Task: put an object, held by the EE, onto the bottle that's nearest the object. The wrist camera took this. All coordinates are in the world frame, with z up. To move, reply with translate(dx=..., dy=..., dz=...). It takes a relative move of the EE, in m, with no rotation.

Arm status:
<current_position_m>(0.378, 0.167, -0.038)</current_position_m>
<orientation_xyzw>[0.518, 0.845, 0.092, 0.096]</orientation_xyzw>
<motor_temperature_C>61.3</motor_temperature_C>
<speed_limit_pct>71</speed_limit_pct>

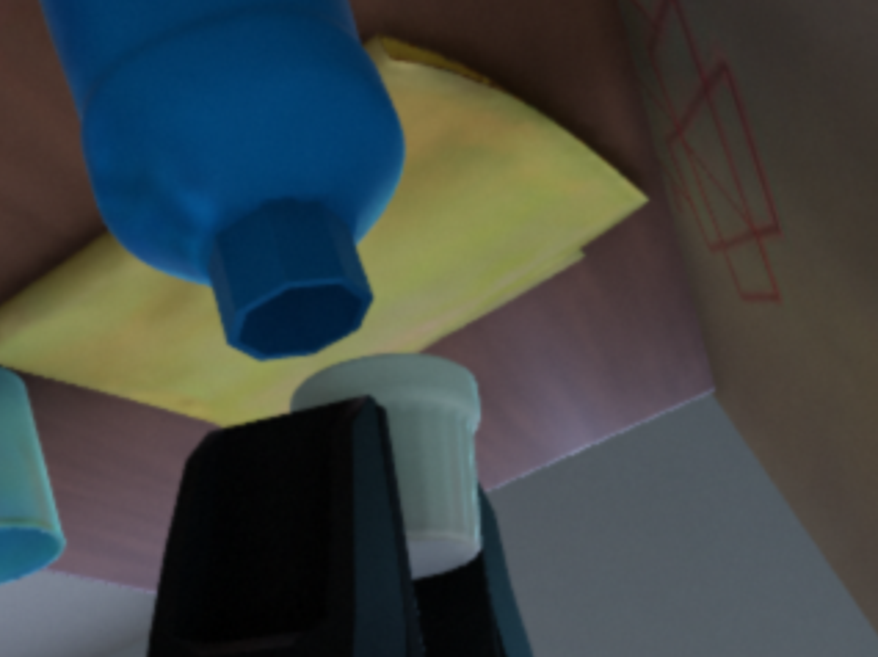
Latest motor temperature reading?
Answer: 61.3 C
